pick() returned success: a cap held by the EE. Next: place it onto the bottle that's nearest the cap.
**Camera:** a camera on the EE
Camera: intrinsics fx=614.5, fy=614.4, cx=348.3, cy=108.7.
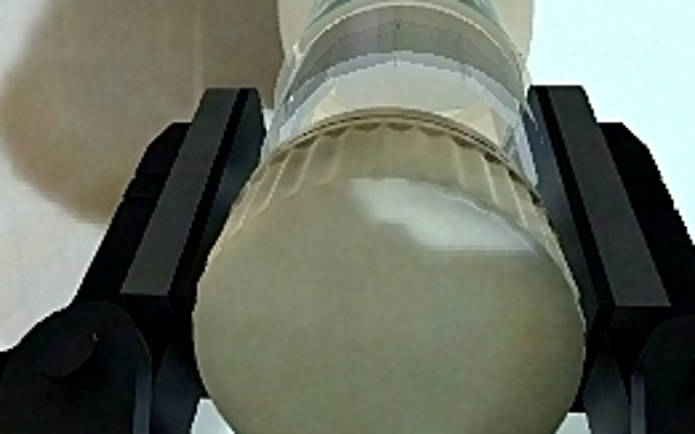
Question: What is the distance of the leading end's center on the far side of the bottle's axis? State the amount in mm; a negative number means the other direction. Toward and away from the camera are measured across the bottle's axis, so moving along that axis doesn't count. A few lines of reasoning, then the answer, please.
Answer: Leading end at (388, 257), bottle at (401, 182)
Gap along the axis ≈ 7.6 mm
Pushed straight on, it lands at (390, 222)
Its miss has a component of 39.9 px to the far side
Scale that way ≈ 6.04 px/mm
Offset = 39.9 / 6.04 = 6.6 mm
Answer: 6.6

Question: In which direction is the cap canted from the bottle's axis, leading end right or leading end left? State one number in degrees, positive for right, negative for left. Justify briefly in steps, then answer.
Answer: Leading end at (388, 257)
10 mm back along its center line: (386, 304)
If it were straight, that would be at (386, 315)
The difference has a component of 0.3 px left
At about 8.79 px/mm, that's 0.3 / 8.79 = 0.0 mm
Its back end leans asin(0.0 / 10) = 0° that way
Answer: 0

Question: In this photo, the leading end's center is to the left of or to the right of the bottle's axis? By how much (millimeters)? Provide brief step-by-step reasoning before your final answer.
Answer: Leading end at (388, 257), bottle at (401, 182)
Gap along the axis ≈ 7.6 mm
Pushed straight on, it lands at (390, 222)
Its miss has a component of 10.3 px left
Scale that way ≈ 7.29 px/mm
Offset = 10.3 / 7.29 = 1.4 mm
Answer: 1.4 mm left

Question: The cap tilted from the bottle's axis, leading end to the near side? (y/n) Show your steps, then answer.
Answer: If it were straight, the cap would be seen about 40° from end-on
It's seen about 31° from end-on
Its back end leans 40 - 31 = 9° to the near side, so its leading end points to the far side
Answer: no

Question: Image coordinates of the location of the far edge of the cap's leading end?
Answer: (385, 388)
